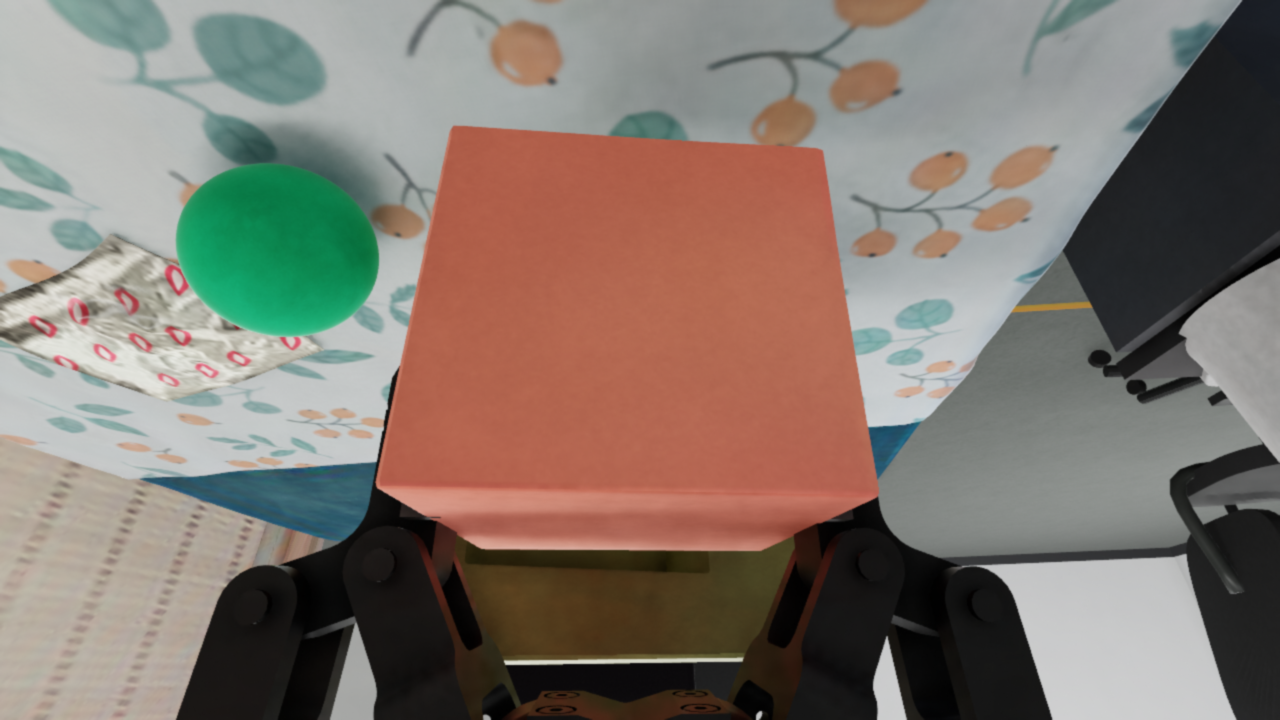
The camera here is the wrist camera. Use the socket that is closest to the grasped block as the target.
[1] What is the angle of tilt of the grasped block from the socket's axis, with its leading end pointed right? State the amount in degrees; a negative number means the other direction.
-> +16
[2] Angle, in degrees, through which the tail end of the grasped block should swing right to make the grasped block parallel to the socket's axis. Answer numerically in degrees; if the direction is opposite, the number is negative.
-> +16
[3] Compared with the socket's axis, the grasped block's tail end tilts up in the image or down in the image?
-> down
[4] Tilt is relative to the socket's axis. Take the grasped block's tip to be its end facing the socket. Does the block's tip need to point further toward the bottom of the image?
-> Yes
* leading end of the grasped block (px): x=624, y=421
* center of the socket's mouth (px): x=598, y=454
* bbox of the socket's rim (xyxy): [464, 343, 710, 573]
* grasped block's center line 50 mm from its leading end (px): x=638, y=337
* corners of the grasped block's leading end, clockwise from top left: x=507, y=310, x=741, y=319, x=762, y=551, x=479, y=549
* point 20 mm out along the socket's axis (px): x=618, y=431
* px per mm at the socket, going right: 3.1
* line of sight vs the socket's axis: 26 degrees
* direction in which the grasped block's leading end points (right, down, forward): [-0.08, 0.43, 0.90]
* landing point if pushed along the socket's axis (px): x=597, y=454
